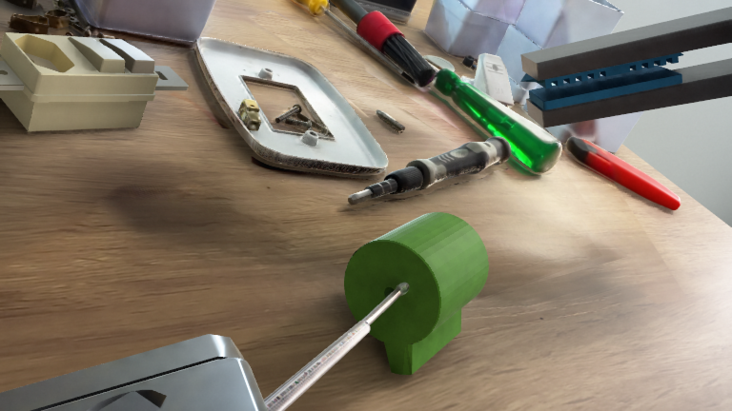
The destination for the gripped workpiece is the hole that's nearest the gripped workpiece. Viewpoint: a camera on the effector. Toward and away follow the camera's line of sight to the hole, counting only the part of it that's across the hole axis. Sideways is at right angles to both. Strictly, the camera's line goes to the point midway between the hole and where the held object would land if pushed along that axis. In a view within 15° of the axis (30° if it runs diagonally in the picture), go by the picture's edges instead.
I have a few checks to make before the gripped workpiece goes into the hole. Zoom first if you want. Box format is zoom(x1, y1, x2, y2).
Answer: zoom(350, 250, 450, 350)
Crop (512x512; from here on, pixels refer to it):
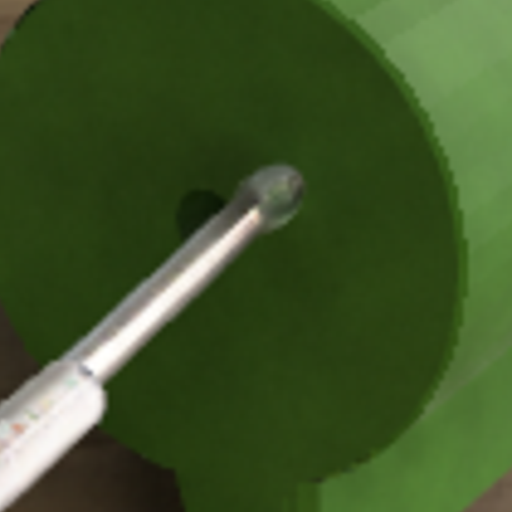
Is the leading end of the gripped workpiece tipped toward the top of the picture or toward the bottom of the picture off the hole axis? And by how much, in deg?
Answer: up, 5°
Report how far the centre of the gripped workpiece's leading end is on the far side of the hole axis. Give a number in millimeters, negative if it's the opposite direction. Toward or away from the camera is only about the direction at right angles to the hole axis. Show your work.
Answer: Leading end at [285, 184], hole at [205, 223]
Gap along the axis ≈ 0.1 mm
Pushed straight in, it lands at [286, 183]
Its miss has a component of 89.1 px to the near side
Scale that way ≈ 11.57 px/mm
Offset = 89.1 / 11.57 = 7.7 mm
Final answer: -7.7
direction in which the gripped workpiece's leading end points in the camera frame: [0.46, -0.28, 0.84]
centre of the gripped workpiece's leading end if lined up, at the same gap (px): [205, 223]
